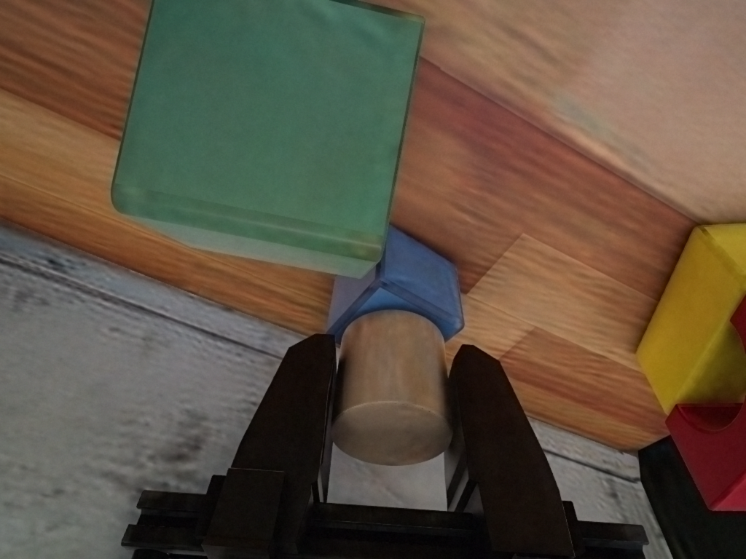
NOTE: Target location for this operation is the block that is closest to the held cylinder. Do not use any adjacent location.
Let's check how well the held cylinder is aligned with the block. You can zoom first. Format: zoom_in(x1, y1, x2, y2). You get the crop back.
zoom_in(260, 180, 550, 470)
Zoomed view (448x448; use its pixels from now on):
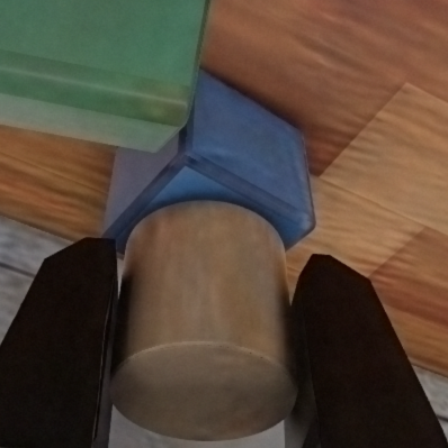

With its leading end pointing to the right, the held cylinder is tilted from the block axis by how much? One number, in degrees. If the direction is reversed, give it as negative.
0

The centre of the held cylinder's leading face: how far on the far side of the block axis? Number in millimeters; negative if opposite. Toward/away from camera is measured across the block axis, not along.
2.4

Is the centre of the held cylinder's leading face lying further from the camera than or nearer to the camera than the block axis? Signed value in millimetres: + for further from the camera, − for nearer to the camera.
2.4

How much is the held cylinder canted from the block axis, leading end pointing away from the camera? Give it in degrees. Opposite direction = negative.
0

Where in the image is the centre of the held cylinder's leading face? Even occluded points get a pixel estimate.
(204, 254)

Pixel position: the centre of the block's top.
(205, 237)

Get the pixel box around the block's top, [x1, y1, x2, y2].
[97, 154, 320, 305]

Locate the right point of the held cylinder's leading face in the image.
(284, 256)

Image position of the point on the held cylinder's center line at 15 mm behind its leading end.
(203, 322)

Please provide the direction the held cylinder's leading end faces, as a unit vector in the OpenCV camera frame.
[0.05, -0.66, 0.75]

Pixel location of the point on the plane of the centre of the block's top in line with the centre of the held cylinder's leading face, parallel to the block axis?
(204, 246)

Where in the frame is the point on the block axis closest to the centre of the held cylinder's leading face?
(205, 245)
